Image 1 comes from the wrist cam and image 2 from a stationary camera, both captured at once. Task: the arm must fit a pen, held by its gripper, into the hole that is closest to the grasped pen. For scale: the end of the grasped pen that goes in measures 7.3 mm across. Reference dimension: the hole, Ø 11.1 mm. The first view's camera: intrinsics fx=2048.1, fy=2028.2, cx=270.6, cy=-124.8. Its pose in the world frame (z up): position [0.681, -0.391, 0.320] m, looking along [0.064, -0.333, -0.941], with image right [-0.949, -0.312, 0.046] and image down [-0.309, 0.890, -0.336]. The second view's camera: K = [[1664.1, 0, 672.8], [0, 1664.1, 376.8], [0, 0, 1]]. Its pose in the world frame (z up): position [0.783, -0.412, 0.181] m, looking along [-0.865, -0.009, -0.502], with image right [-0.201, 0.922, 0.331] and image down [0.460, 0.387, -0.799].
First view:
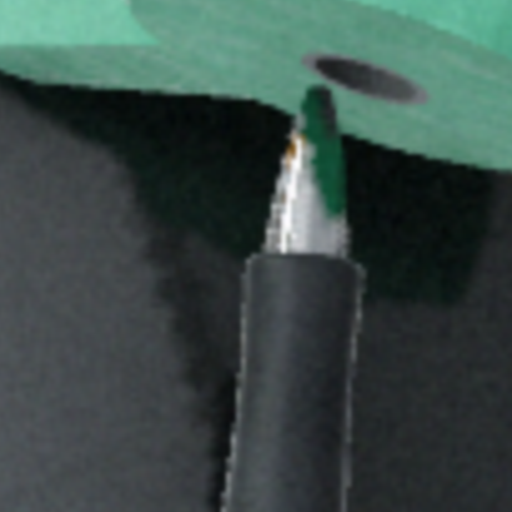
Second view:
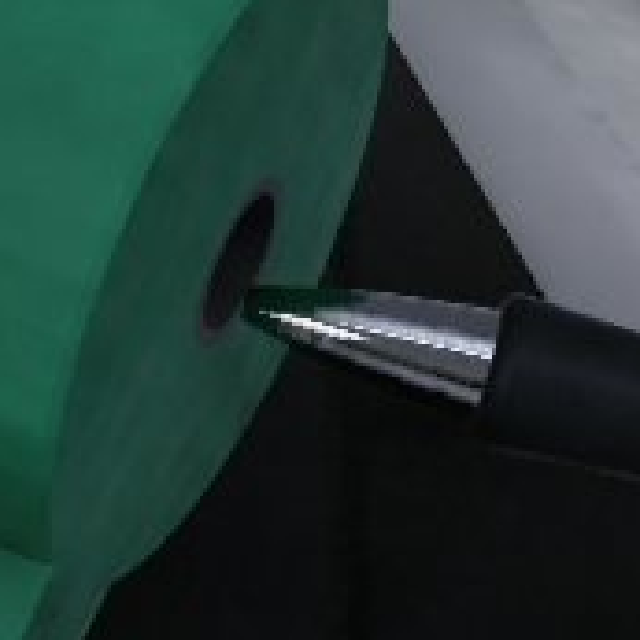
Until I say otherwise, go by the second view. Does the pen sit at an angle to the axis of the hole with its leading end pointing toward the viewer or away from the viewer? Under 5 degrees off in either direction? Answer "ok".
Toward

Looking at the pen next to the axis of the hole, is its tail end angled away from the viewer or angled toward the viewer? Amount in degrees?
10 degrees away

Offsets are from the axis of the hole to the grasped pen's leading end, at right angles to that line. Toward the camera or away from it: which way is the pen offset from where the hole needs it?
Toward

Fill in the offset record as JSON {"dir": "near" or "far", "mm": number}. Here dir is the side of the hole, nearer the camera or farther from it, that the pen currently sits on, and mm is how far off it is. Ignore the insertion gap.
{"dir": "near", "mm": 3.2}

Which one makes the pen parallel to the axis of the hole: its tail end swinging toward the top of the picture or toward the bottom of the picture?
Down

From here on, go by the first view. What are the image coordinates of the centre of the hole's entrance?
[365, 79]

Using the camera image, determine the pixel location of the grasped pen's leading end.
[319, 88]

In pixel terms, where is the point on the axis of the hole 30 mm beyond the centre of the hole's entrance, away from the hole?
[274, 359]

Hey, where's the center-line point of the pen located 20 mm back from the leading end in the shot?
[303, 281]

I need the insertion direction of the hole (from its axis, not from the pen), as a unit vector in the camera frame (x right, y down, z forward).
[0.31, -0.89, 0.33]

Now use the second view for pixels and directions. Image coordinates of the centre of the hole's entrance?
[240, 262]

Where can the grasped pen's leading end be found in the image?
[245, 302]

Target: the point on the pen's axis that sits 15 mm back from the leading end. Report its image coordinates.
[448, 356]

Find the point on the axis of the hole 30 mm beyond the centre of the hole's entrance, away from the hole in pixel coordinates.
[613, 419]

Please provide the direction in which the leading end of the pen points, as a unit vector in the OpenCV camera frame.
[-0.95, -0.25, -0.18]

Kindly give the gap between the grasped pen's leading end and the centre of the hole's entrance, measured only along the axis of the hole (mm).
2.4

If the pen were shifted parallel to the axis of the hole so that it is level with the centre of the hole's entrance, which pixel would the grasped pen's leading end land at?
[214, 289]

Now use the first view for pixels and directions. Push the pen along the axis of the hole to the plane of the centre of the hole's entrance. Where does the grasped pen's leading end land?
[326, 67]

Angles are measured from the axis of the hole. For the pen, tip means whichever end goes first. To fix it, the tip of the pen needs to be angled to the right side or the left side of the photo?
It needs to be angled to the right side.

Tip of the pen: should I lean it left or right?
Right.
